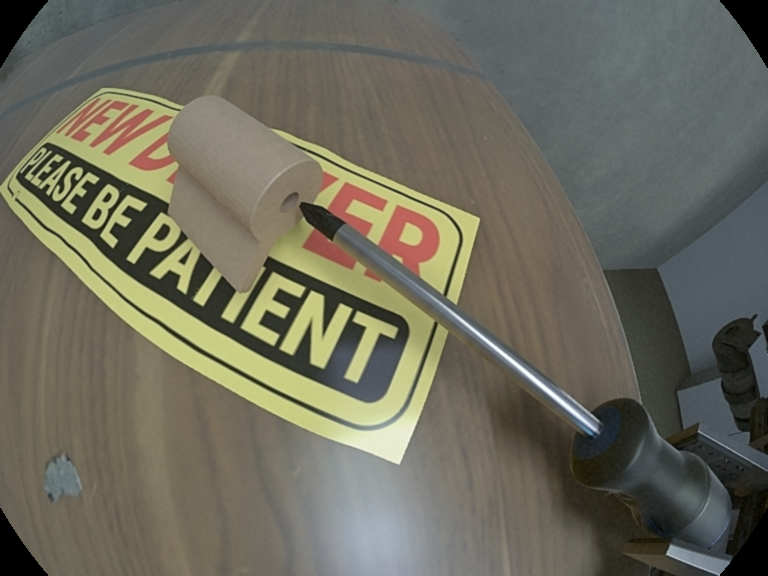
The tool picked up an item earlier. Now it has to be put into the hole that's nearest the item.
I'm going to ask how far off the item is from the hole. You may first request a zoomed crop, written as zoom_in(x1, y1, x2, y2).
zoom_in(260, 150, 380, 270)
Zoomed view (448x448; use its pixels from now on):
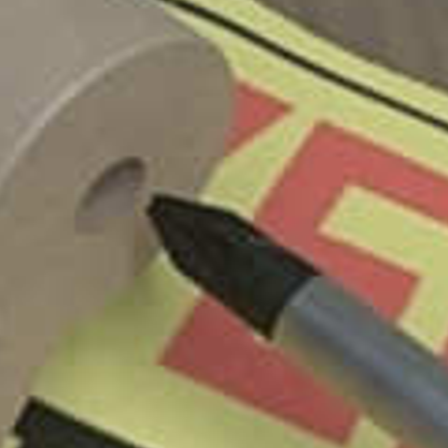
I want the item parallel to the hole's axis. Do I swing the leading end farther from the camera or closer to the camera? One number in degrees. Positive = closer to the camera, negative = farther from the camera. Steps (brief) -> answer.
If it were straight, the item would be seen about 63° from end-on
It's seen about 61° from end-on
Its tail end leans 63 - 61 = 2° closer to the camera, so its leading end points farther from the camera
Final answer: 2
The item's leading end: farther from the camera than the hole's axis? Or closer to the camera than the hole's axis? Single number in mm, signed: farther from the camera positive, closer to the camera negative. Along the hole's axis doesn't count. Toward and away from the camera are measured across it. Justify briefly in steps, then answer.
Leading end at [153, 202], hole at [110, 197]
Gap along the axis ≈ 2.5 mm
Pushed straight in, it lands at [129, 182]
Its miss has a component of 5.5 px farther from the camera
Scale that way ≈ 6.53 px/mm
Offset = 5.5 / 6.53 = 0.8 mm
Final answer: 0.8
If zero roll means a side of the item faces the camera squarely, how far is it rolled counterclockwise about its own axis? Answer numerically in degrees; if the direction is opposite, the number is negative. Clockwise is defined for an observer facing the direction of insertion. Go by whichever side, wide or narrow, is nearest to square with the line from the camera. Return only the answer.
19
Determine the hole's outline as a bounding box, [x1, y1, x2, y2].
[75, 157, 145, 235]
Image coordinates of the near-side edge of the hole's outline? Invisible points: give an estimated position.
[92, 183]
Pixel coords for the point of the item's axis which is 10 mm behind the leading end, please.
[256, 278]
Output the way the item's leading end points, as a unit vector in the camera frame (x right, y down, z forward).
[-0.79, -0.61, 0.13]
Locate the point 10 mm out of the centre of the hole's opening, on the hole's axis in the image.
[210, 278]
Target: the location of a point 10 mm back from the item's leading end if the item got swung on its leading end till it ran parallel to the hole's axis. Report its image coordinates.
[255, 284]
